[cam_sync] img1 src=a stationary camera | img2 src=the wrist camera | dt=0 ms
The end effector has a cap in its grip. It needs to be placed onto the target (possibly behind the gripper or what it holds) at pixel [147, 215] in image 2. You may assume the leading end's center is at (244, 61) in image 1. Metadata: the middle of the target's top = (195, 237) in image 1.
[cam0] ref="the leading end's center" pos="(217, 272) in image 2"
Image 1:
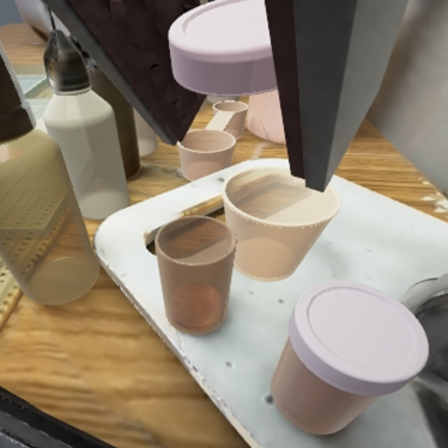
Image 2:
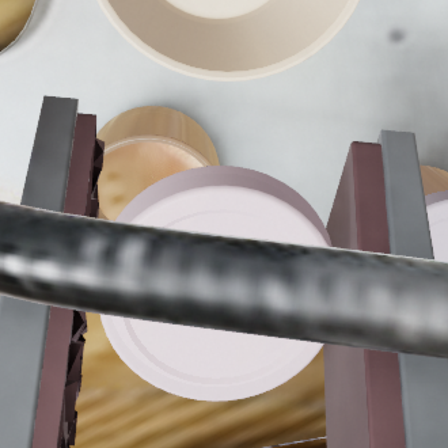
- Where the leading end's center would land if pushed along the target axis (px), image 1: (226, 241)
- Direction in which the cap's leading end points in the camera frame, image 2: [-0.02, -0.35, 0.94]
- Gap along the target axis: 37.5 mm
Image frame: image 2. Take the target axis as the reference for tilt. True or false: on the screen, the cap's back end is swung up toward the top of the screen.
False
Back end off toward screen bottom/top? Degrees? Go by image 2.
Toward screen bottom, 11°
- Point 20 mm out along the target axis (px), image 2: (144, 255)
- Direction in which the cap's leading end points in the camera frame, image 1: [0.13, 0.54, 0.83]
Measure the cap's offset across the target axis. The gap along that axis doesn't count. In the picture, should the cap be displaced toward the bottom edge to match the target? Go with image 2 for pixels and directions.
Yes
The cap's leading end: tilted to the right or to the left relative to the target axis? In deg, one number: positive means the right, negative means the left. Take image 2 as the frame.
1
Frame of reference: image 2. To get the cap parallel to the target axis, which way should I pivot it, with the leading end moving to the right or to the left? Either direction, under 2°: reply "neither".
neither
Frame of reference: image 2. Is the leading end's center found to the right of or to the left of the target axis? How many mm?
7.6 mm right
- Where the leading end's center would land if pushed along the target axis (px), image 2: (205, 195)
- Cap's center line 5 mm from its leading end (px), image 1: (244, 22)
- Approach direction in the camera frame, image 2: [-0.03, -0.16, 0.99]
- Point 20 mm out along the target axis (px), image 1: (195, 162)
